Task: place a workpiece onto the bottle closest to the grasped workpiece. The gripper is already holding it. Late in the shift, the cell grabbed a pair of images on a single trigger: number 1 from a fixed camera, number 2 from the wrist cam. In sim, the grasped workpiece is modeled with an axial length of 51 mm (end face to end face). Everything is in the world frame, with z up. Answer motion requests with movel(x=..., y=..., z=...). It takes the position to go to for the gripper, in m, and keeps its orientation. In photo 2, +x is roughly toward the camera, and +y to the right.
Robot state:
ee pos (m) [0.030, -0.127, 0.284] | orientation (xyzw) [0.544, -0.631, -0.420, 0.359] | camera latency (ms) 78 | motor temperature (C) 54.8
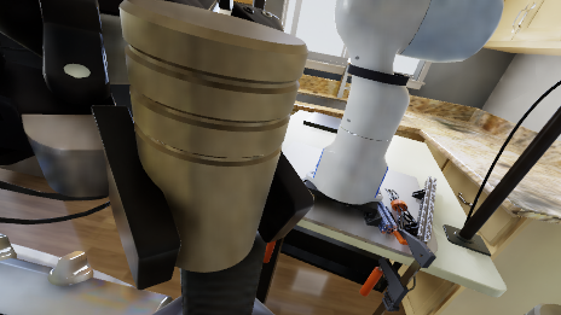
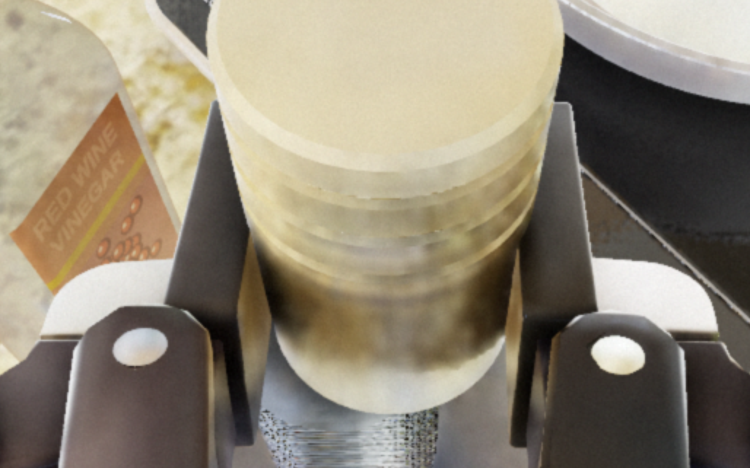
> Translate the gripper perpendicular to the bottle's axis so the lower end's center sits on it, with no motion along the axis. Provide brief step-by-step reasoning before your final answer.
Now at [0.030, -0.127, 0.284]
Move by [0.000, -0.007, 0.000]
x: 0.030 + 0.000 = 0.030
y: -0.127 - 0.007 = -0.134
z: 0.284 + 0.000 = 0.284
Answer: movel(x=0.030, y=-0.134, z=0.284)
